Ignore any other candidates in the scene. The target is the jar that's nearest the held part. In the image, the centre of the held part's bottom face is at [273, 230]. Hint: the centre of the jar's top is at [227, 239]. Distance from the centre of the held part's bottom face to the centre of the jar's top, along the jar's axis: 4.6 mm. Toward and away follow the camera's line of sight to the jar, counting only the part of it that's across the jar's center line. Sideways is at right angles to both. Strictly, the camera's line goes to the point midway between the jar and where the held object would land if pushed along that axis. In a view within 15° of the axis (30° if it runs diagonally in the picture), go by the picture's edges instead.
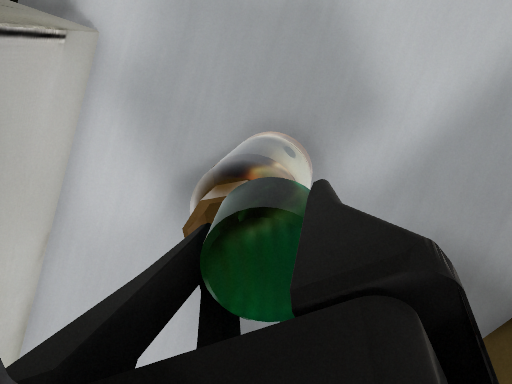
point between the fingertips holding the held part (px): [271, 220]
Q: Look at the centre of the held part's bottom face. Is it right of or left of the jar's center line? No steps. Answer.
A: right
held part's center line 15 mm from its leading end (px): [267, 256]
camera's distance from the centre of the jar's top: 15.8 cm
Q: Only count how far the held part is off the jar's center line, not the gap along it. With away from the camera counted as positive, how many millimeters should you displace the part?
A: 10.8 mm
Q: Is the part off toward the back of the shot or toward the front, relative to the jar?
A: Toward the front
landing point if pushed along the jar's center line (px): [275, 225]
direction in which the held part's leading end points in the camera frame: [0.12, -0.35, 0.93]
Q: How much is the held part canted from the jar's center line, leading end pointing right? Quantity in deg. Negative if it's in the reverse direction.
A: -5
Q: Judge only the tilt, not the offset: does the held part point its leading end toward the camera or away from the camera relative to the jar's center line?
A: toward
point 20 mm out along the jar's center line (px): [209, 265]
